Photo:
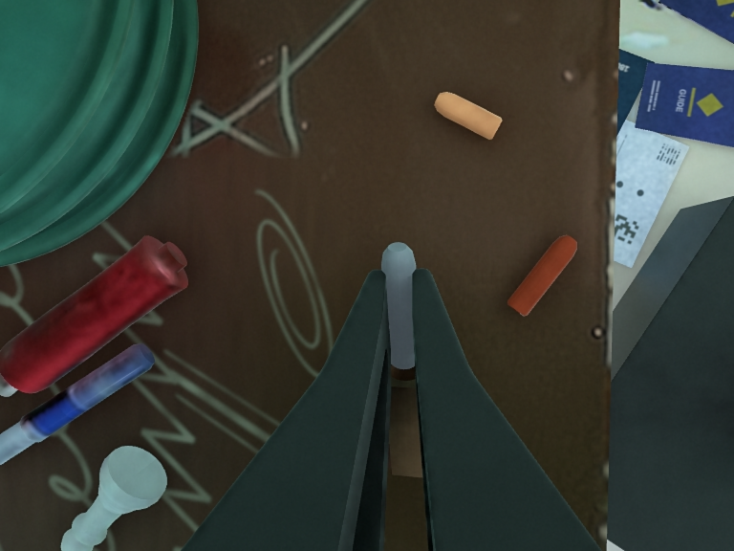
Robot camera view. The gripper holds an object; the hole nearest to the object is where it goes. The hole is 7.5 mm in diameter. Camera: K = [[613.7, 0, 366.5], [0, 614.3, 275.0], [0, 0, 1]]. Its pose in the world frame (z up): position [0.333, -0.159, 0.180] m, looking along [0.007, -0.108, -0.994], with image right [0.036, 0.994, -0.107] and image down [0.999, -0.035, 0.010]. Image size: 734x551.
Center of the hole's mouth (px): [406, 370]
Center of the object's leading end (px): [404, 360]
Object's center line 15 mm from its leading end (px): [400, 303]
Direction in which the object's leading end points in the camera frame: [0.08, 0.85, 0.53]
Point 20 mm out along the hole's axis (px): [401, 287]
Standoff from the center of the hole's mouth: 2.4 mm
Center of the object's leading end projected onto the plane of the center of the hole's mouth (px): [405, 369]
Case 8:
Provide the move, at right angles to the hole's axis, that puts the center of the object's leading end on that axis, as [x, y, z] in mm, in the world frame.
[0.1, 0.2, 0.2]
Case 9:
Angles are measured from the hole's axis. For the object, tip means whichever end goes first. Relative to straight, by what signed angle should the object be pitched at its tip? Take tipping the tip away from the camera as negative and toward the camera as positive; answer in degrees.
+6°
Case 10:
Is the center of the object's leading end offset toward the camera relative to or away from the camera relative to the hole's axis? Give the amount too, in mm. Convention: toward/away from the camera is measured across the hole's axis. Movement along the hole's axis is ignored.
Away, 0.2 mm
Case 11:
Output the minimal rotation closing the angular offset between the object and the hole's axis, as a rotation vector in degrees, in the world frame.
[0, -6, 0]
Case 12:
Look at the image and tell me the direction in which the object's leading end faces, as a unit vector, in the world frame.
[0.85, -0.01, -0.52]
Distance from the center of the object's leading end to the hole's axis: 0.3 mm
